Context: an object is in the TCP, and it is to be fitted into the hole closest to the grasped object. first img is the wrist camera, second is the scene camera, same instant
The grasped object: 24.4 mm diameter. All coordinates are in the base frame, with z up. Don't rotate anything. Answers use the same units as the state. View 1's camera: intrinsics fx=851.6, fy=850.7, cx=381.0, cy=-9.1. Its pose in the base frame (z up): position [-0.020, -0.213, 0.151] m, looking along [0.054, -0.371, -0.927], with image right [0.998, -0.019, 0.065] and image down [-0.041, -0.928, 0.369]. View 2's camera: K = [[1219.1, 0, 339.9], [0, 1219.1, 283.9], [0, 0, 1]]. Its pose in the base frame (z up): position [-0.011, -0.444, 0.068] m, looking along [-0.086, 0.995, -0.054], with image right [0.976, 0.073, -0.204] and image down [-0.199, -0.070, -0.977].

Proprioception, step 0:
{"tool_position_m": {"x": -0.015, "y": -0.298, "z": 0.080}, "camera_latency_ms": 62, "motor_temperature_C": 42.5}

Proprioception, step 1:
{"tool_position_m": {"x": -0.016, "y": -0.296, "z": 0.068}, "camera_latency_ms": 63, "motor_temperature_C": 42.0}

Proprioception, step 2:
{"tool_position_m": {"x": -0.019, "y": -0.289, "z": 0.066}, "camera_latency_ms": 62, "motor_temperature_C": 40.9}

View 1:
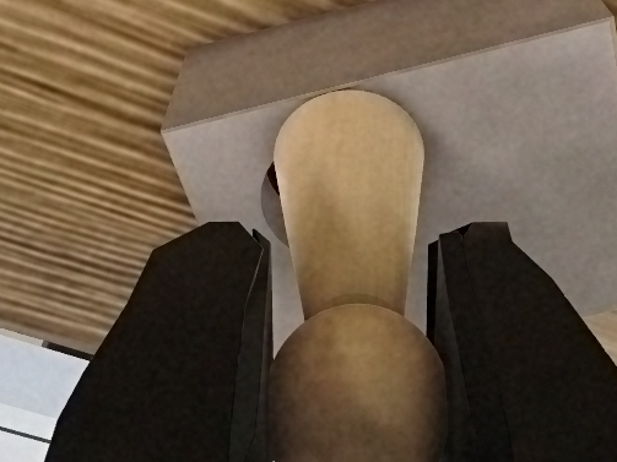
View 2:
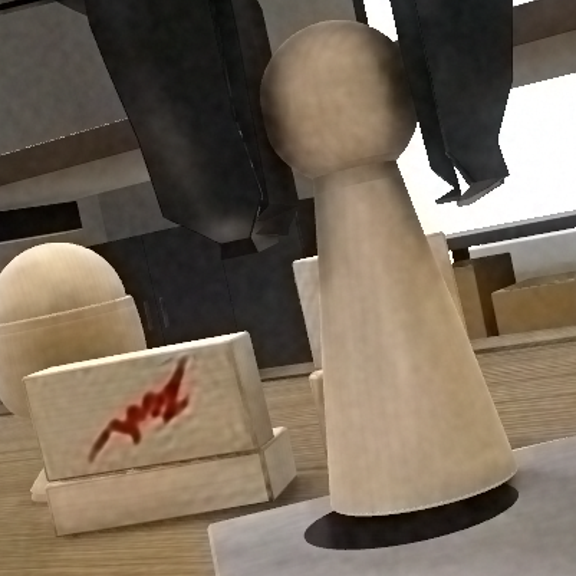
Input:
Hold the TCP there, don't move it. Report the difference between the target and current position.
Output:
{"x": 0.000, "y": 0.000, "z": 0.000}
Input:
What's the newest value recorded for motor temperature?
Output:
40.9 C
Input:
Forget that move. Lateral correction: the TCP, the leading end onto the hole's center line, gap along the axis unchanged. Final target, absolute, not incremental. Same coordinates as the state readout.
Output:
{"x": -0.021, "y": -0.298, "z": 0.066}
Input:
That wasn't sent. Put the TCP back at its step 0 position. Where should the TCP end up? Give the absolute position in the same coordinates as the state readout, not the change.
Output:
{"x": -0.015, "y": -0.298, "z": 0.080}
